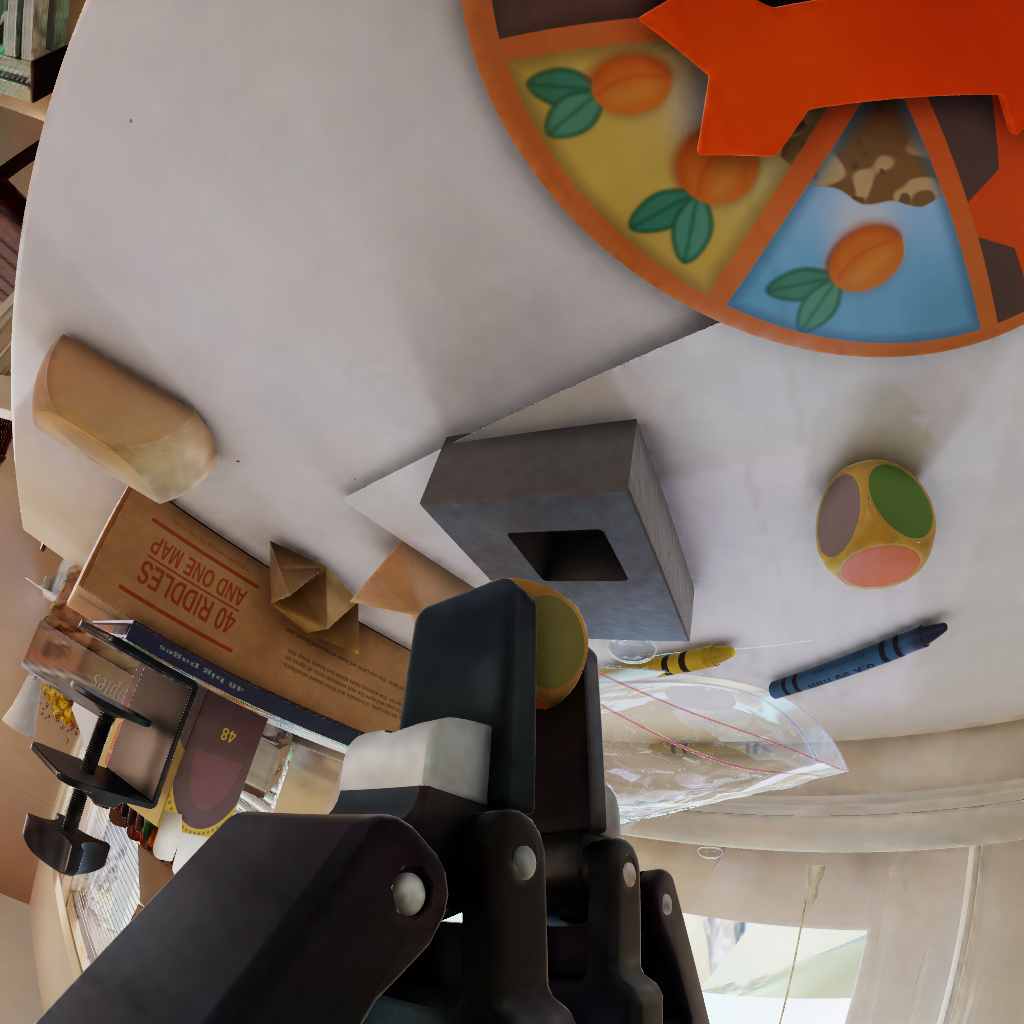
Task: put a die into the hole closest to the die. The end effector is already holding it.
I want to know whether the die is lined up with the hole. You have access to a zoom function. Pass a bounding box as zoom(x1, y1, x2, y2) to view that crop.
zoom(380, 350, 720, 690)
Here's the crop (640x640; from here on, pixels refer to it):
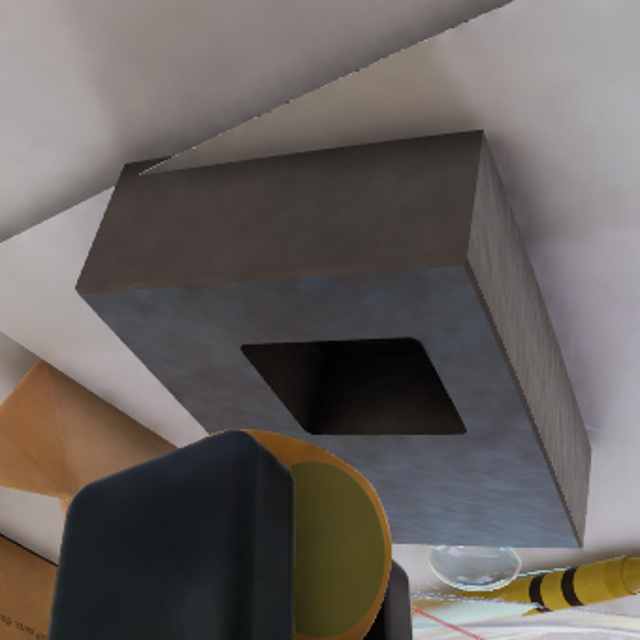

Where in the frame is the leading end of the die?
(285, 472)

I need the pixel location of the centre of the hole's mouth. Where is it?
(357, 391)

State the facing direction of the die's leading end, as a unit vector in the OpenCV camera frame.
[0.29, -0.81, 0.52]

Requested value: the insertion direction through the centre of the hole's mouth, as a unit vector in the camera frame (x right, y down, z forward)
[0.23, -0.82, 0.52]

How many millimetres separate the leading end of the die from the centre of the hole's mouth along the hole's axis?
14 mm

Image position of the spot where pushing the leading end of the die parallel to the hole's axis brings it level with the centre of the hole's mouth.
(311, 360)

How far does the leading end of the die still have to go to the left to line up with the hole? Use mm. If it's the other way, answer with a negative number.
-6

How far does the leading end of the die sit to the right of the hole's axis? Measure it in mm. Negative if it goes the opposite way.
-6

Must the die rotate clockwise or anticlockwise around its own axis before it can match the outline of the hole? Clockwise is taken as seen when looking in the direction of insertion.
Clockwise

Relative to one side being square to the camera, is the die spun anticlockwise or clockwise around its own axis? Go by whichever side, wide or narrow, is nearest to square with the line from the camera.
Clockwise

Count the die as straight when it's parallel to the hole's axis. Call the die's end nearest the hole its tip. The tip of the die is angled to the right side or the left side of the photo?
It is angled to the right side.

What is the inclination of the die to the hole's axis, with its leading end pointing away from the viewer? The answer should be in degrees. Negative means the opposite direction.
0

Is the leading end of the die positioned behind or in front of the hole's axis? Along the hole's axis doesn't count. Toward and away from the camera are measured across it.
In front

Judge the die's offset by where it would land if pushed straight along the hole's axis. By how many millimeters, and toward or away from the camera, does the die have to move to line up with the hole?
5 mm away from the camera.

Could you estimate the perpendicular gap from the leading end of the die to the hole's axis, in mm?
7
